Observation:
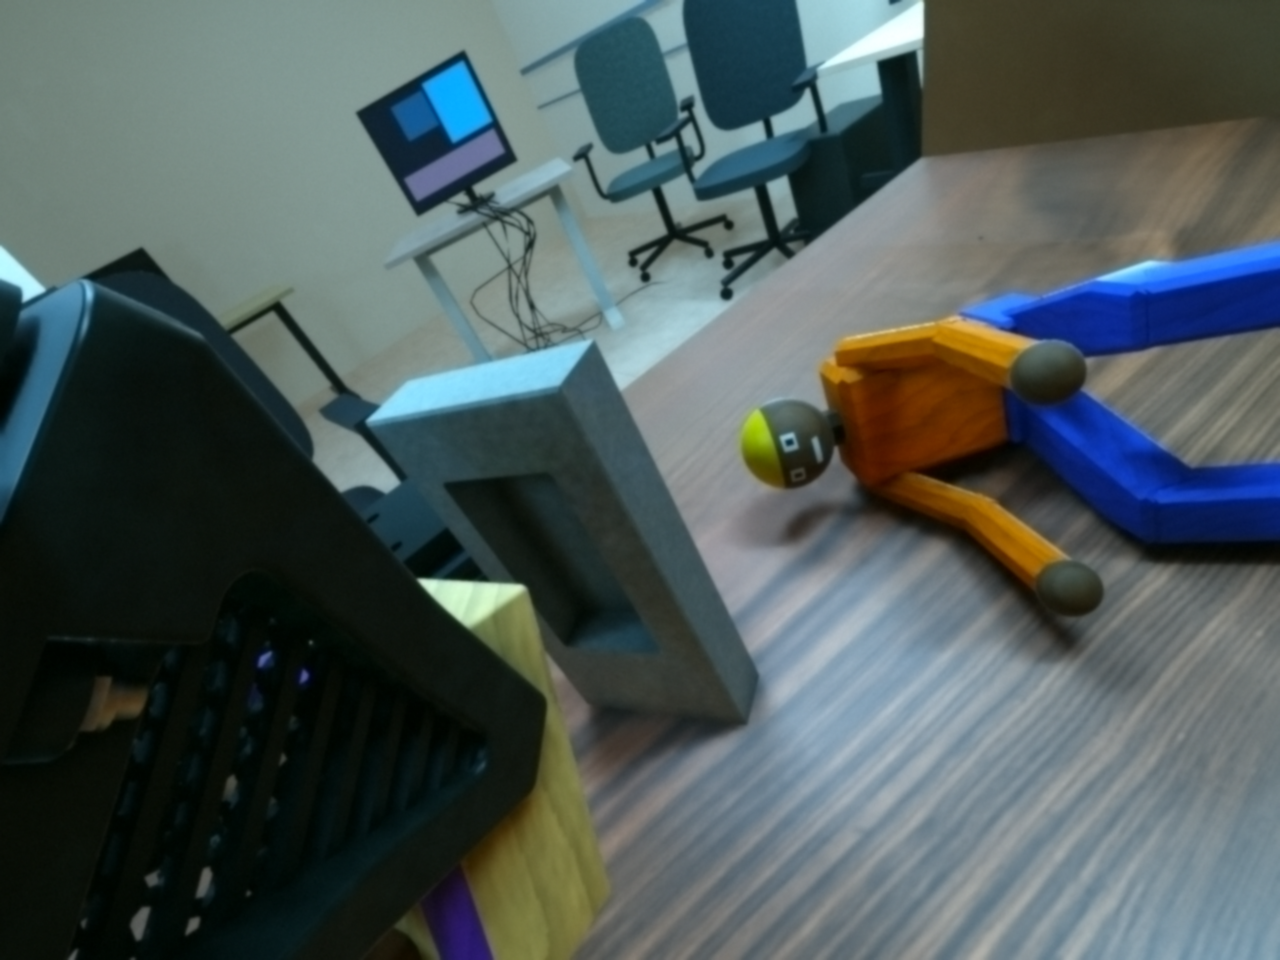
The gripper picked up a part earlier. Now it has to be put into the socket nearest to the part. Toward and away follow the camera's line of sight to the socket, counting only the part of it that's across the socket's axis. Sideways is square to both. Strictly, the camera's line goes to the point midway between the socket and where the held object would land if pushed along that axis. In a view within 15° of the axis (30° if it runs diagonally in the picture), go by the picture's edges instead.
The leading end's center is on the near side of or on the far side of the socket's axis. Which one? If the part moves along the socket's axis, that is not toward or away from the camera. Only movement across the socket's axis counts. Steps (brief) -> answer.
Leading end at (509, 732), socket at (558, 573)
Gap along the axis ≈ 43.4 mm
Pushed straight in, it lands at (597, 558)
Its miss has a component of 31.7 px to the near side
Scale that way ≈ 2.23 px/mm
Offset = 31.7 / 2.23 = 14.2 mm
=> Near side

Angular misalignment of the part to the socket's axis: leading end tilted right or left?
Right

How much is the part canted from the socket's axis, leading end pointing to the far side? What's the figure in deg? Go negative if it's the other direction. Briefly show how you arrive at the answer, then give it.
If it were straight, the part would be seen about 73° from end-on
It's seen about 58° from end-on
Its back end leans 73 - 58 = 15° to the near side, so its leading end points to the far side
=> 15
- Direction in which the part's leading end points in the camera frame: [0.49, -0.32, 0.81]
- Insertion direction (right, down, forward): [0.34, -0.67, 0.67]
